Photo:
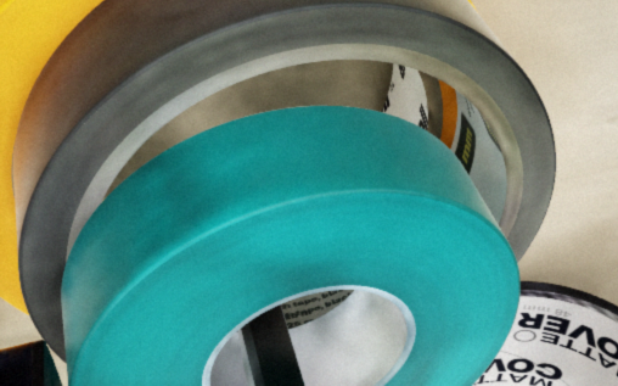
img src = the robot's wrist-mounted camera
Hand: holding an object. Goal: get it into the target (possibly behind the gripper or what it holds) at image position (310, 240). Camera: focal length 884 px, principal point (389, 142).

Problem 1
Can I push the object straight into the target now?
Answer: Not yet. Shift the object 6 mm right and 4 mm to the near side. Then push it straight in.
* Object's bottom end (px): (282, 270)
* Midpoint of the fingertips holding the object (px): (155, 351)
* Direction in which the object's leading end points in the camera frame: [-0.33, -0.63, 0.71]
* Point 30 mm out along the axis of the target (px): (364, 380)
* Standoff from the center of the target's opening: 1 mm
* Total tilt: 1°
